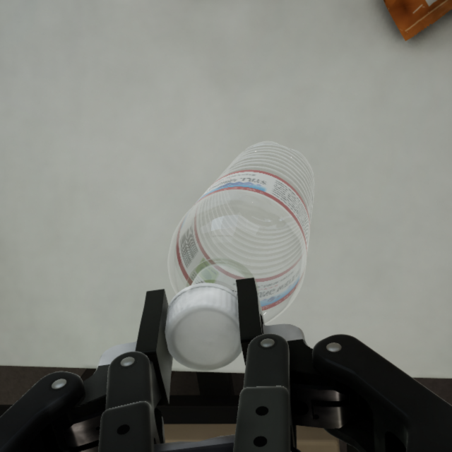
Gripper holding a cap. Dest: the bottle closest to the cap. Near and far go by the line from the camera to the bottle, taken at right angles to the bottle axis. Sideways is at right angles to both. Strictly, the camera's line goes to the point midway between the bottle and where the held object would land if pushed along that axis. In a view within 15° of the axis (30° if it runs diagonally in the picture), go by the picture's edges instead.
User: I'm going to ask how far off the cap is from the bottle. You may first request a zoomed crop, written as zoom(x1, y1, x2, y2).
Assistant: zoom(150, 260, 310, 420)
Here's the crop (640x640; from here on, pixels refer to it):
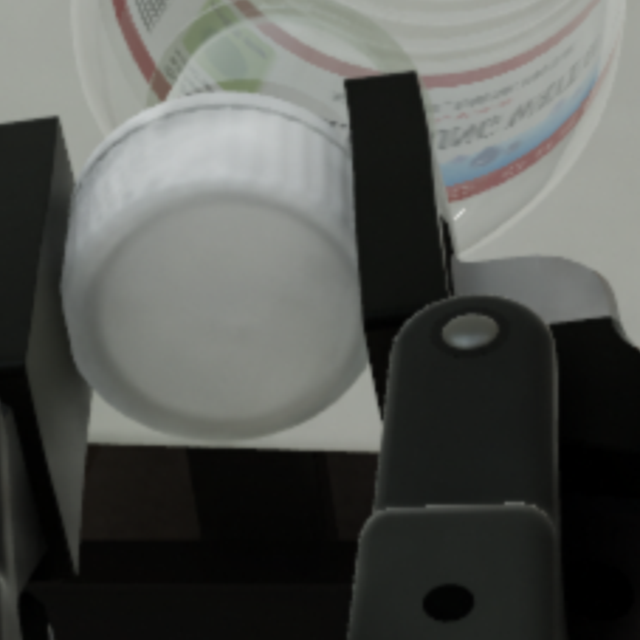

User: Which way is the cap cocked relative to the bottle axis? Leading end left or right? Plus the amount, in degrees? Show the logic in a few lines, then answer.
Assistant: Leading end at (223, 225)
10 mm back along its center line: (222, 287)
If it were straight, that would be at (197, 280)
The difference has a component of 25.2 px right
At about 11.43 px/mm, that's 25.2 / 11.43 = 2.2 mm
Its back end leans asin(2.2 / 10) = 13° that way, so its leading end points left
=> 13° left

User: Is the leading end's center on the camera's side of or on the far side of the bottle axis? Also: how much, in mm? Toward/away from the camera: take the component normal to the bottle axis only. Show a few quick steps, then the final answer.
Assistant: Leading end at (223, 225), bottle at (287, 133)
Gap along the axis ≈ 18.3 mm
Pushed straight on, it lands at (265, 135)
Its miss has a component of 11.7 px away from the camera
Scale that way ≈ 8.77 px/mm
Offset = 11.7 / 8.77 = 1.3 mm
=> 1.3 mm to the far side
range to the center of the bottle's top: 20.6 cm
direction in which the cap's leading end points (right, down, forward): [-0.02, -0.38, 0.92]
